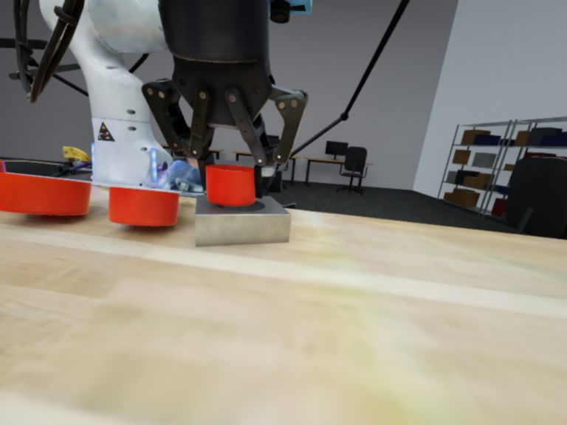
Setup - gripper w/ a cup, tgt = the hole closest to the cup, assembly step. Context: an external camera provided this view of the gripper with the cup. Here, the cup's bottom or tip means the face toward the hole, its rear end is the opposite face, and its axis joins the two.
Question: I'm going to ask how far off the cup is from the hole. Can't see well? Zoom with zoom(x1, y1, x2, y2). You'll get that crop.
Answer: zoom(170, 130, 310, 270)
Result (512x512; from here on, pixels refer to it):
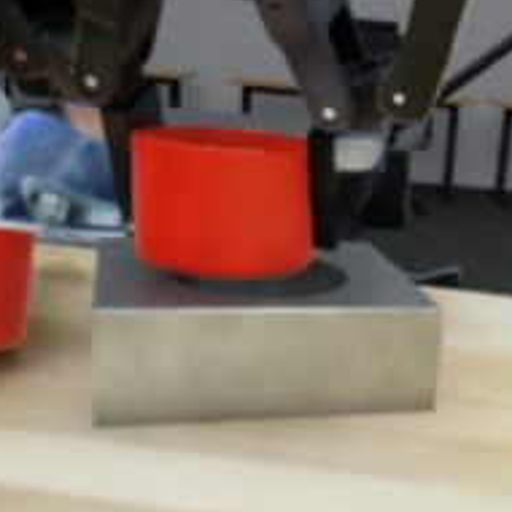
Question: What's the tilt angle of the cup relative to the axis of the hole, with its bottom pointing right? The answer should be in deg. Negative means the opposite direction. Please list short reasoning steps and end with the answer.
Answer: Bottom at (225, 258)
30 mm back along its center line: (229, 156)
If it were straight, that would be at (229, 156)
The difference has a component of 0.7 px right
At about 3.61 px/mm, that's 0.7 / 3.61 = 0.2 mm
Its rear end leans asin(0.2 / 30) = 0° that way
Final answer: 0
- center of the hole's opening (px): (259, 272)
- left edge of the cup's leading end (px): (137, 254)
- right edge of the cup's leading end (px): (310, 263)
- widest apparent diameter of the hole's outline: 183 px
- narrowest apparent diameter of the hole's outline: 46 px
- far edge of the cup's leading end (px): (227, 240)
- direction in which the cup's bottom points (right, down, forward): [-0.10, 0.96, 0.27]
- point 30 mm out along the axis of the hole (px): (263, 171)
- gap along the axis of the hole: 3.5 mm
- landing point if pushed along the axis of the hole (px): (225, 270)
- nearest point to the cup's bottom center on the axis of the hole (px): (259, 260)
